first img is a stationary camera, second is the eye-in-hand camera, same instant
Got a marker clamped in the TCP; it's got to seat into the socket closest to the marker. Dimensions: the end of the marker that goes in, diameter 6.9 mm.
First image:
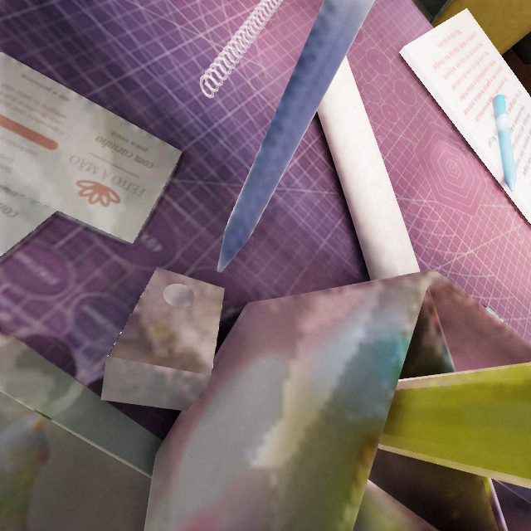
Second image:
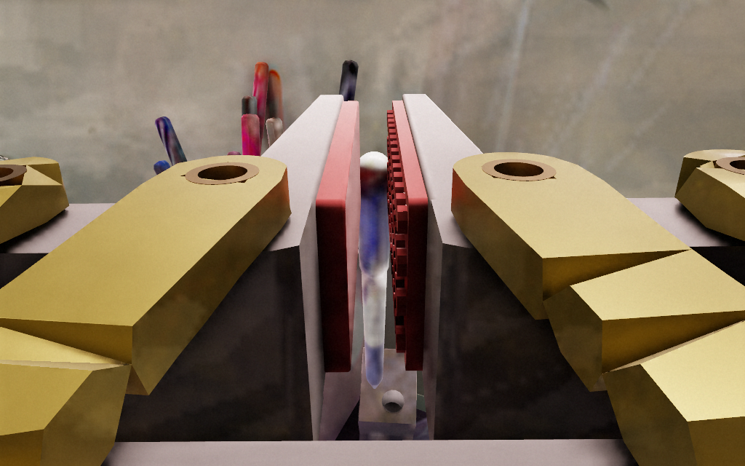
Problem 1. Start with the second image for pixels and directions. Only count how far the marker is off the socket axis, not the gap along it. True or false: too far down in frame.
False

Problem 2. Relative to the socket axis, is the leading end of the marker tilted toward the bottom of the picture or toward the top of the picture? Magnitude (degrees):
0.9° down

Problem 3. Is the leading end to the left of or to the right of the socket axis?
left

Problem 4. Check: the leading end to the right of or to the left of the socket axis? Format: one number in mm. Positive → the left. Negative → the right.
8.3
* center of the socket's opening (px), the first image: [179, 295]
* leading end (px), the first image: [219, 270]
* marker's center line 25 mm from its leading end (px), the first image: [253, 200]
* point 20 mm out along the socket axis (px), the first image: [195, 251]
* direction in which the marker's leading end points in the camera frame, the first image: [-0.44, 0.70, 0.56]
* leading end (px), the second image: [374, 386]
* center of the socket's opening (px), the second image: [392, 401]
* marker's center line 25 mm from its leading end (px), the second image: [374, 368]
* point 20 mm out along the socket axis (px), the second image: [393, 389]
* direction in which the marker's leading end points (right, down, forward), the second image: [0.00, 0.54, 0.84]
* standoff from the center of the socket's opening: 17.1 mm
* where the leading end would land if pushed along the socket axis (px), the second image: [374, 397]
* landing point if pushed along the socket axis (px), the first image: [202, 304]

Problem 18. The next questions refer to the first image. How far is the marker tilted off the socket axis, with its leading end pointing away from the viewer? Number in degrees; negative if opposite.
0.9

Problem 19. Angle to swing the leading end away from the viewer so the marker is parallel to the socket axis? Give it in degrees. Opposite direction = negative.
-0.9

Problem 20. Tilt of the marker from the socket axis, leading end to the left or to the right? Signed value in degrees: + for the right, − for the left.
0.3
